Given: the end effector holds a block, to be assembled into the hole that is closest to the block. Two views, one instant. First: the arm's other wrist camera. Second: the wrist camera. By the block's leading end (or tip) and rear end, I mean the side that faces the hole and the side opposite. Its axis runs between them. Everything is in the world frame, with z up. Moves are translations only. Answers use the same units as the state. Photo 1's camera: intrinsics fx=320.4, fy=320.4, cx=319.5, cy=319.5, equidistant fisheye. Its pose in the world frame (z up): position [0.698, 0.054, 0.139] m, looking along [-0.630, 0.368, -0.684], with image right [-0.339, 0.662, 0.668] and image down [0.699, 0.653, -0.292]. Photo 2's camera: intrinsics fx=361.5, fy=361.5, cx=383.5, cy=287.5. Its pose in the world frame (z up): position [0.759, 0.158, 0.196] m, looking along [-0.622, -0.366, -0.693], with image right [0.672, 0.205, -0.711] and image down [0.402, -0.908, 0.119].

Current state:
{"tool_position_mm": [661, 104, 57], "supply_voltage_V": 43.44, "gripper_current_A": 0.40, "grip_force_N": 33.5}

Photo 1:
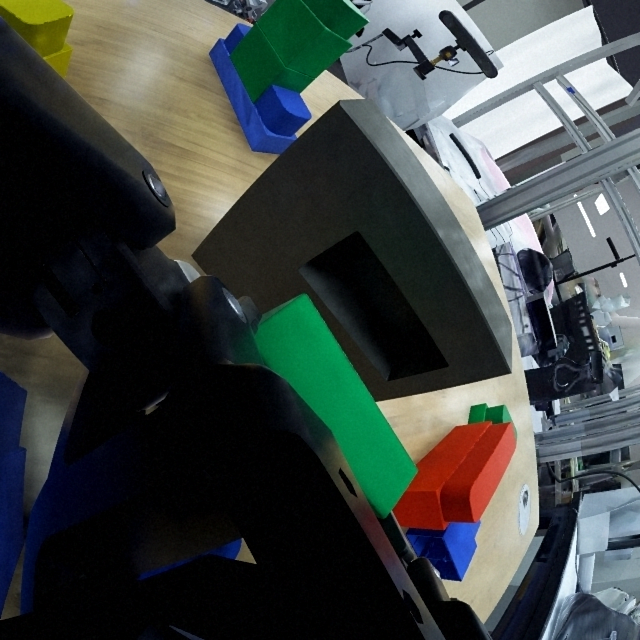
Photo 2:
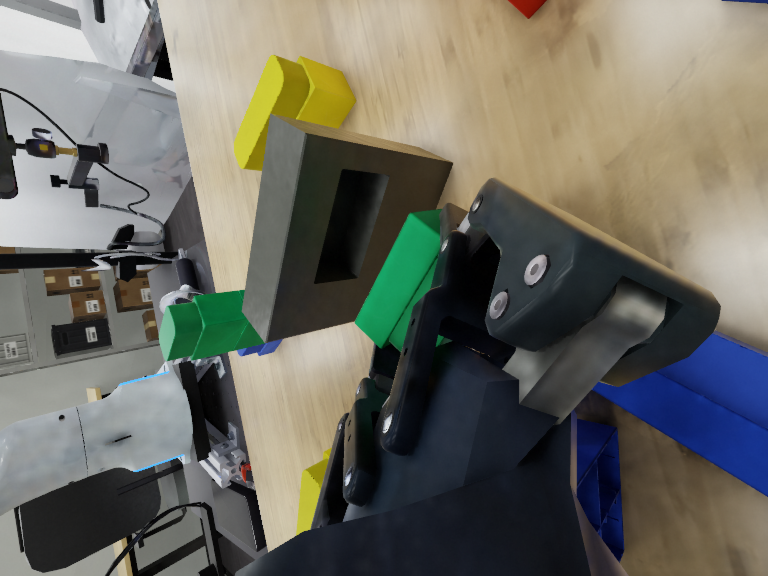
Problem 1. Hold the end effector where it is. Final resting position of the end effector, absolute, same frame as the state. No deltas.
[661, 104, 57]
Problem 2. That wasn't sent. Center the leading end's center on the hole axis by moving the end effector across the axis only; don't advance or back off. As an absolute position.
[661, 104, 56]
